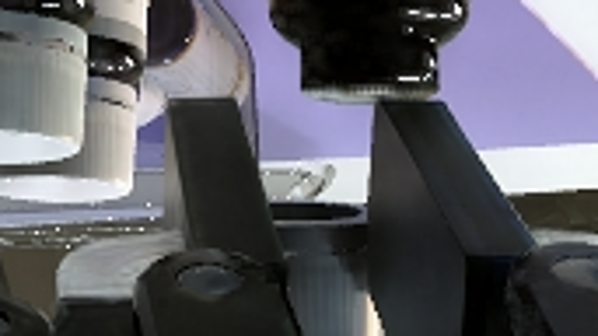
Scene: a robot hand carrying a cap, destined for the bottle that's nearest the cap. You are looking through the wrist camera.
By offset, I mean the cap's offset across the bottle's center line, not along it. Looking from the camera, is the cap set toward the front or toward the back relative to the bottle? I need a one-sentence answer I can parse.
It is set toward the front.
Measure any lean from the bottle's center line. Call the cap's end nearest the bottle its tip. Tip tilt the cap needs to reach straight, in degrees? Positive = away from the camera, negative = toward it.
+16°
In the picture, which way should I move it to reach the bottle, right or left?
right
